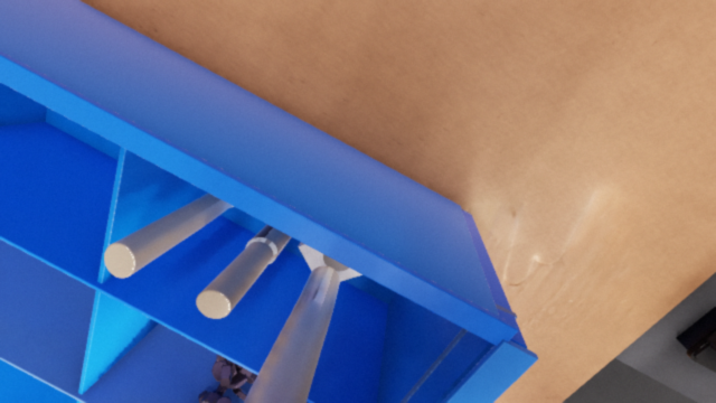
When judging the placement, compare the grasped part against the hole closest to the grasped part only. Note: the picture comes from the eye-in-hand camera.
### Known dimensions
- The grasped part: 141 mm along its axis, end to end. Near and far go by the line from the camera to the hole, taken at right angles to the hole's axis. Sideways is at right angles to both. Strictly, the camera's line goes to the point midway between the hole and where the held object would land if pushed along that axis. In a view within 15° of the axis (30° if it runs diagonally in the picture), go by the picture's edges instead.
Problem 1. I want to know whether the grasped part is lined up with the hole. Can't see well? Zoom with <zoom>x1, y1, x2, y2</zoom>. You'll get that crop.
<zoom>250, 210, 420, 380</zoom>
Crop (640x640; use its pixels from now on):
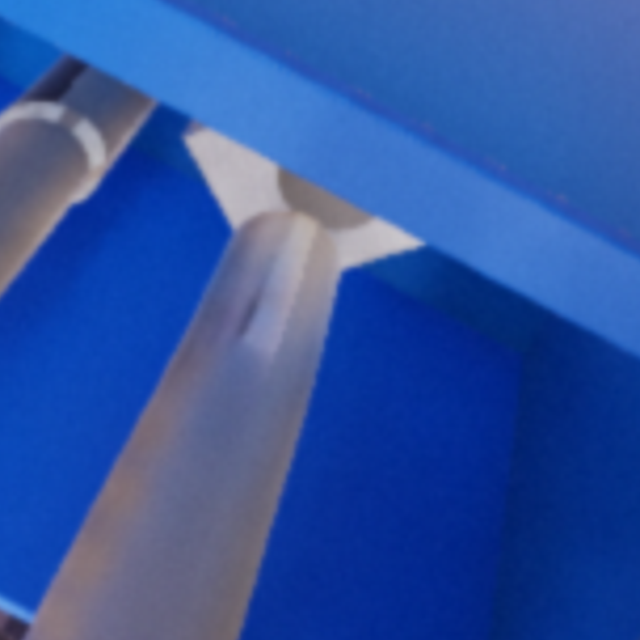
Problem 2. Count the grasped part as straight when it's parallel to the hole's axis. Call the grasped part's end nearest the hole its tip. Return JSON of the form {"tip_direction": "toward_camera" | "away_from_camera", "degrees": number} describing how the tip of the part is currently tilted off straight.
{"tip_direction": "away_from_camera", "degrees": 11}
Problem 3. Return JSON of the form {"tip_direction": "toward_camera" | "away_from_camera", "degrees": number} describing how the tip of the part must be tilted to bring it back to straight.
{"tip_direction": "toward_camera", "degrees": 11}
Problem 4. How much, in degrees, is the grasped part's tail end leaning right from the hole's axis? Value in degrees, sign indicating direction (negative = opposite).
1
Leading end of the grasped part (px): (284, 256)
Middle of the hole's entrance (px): (331, 184)
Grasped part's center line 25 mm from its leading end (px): (256, 329)
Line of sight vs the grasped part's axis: 26°
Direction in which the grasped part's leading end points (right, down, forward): [0.06, -0.18, 0.98]
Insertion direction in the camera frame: [0.16, -0.34, 0.93]
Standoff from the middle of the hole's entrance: 24.0 mm
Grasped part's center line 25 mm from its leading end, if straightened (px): (240, 354)
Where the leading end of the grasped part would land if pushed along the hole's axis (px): (319, 182)
